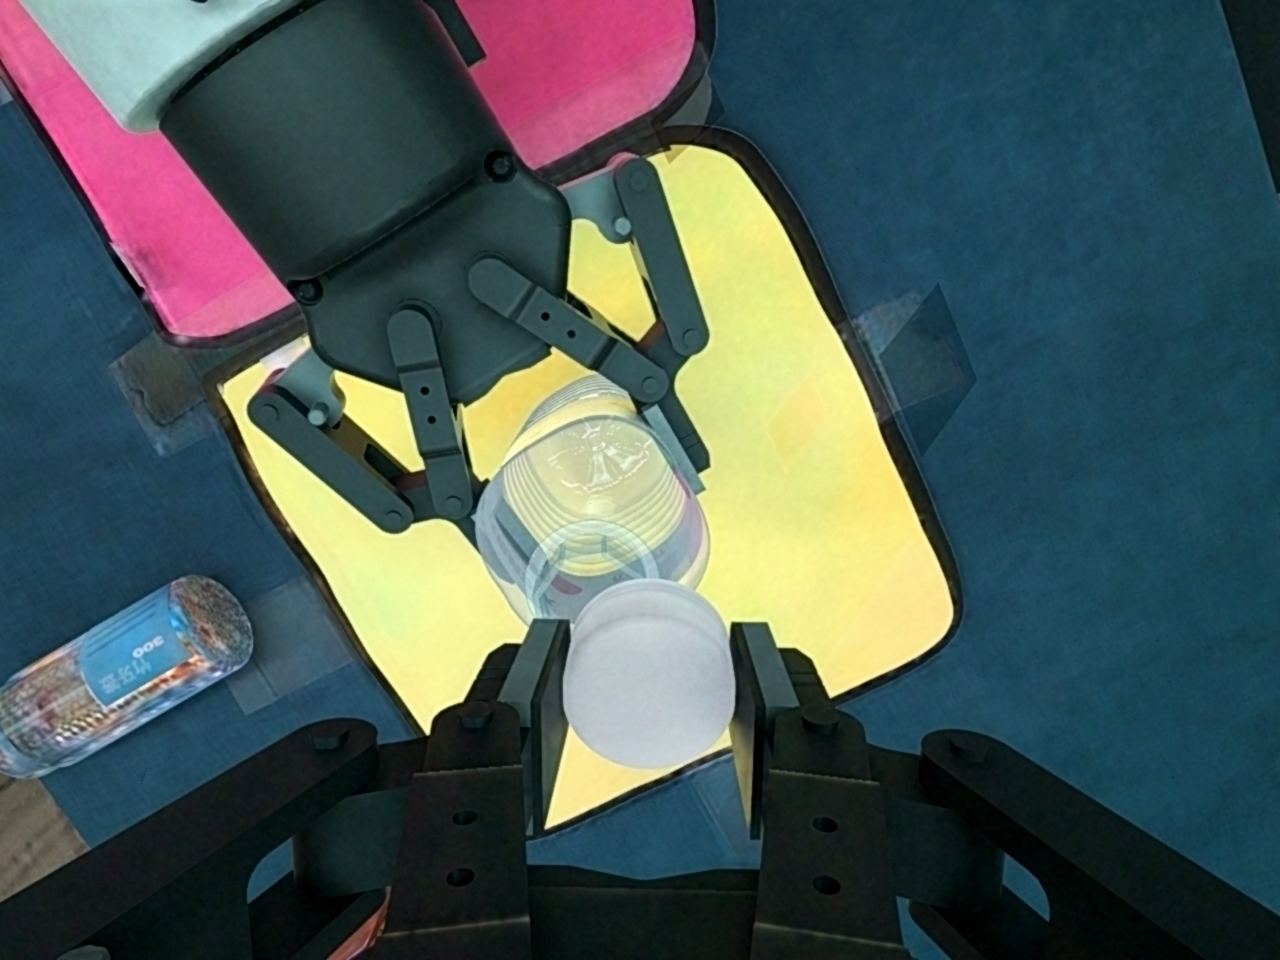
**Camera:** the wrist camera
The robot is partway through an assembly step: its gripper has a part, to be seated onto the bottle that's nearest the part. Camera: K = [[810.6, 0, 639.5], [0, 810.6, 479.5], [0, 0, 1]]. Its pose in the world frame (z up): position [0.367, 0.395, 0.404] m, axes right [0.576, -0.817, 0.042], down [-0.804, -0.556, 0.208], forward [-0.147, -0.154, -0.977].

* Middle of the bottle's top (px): [592, 609]
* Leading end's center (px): [649, 651]
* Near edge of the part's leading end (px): [646, 577]
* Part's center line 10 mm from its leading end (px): [649, 678]
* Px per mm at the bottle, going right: 4.6
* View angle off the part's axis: 30°
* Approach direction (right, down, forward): [-0.04, -0.21, 0.98]
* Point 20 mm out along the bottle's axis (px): [590, 647]
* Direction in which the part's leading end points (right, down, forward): [0.02, -0.31, 0.95]
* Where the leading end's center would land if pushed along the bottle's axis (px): [645, 620]
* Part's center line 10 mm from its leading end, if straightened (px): [652, 673]
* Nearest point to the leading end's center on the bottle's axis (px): [591, 639]

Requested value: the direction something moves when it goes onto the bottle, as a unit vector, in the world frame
[0.00, 0.00, -1.00]

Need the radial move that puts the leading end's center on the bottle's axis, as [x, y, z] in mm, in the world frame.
[-4.5, 11.0, 0.0]

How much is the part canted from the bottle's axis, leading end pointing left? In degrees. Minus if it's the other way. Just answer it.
-4

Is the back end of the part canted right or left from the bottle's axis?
Left

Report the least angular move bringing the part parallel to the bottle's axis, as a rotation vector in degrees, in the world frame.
[0, 7, 0]

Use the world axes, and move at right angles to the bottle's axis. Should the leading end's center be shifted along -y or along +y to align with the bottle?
+y

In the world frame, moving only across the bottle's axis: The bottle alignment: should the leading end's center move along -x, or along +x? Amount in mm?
4.5 mm -x

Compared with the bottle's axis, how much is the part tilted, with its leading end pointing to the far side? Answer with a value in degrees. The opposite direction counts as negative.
-6

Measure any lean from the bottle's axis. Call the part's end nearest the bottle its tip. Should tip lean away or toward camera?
away
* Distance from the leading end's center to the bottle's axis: 11.9 mm
